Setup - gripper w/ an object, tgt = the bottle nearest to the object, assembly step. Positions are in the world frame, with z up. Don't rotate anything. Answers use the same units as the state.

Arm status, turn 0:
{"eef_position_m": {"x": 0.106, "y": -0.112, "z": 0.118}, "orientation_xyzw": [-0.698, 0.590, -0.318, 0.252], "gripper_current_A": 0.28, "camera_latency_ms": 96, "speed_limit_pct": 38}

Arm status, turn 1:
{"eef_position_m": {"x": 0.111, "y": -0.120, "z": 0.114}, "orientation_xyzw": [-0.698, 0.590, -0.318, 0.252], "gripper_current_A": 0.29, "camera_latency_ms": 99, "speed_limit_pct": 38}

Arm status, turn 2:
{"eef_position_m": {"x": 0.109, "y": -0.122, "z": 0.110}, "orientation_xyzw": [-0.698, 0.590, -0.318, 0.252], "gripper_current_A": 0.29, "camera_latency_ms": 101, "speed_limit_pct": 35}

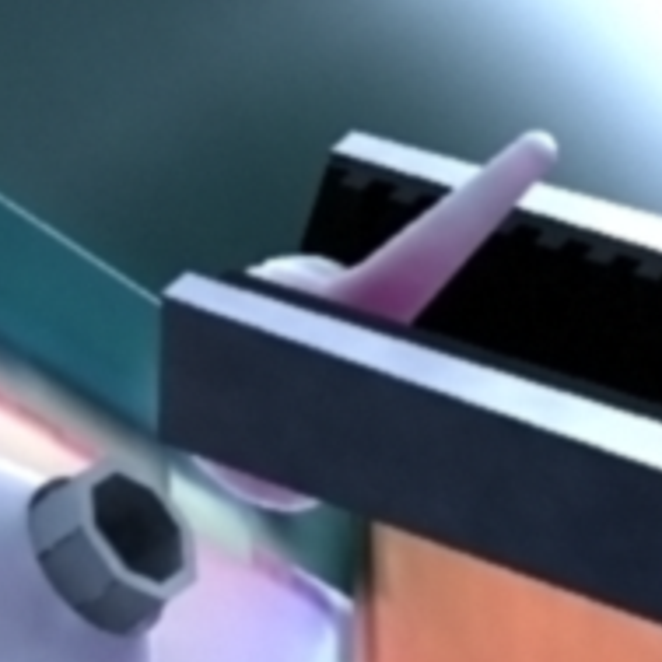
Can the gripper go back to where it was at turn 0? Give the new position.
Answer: {"x": 0.106, "y": -0.112, "z": 0.118}
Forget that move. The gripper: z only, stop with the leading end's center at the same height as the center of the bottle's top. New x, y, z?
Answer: {"x": 0.109, "y": -0.122, "z": 0.097}
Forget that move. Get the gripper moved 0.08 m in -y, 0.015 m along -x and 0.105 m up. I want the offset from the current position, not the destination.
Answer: {"x": -0.015, "y": -0.080, "z": 0.105}
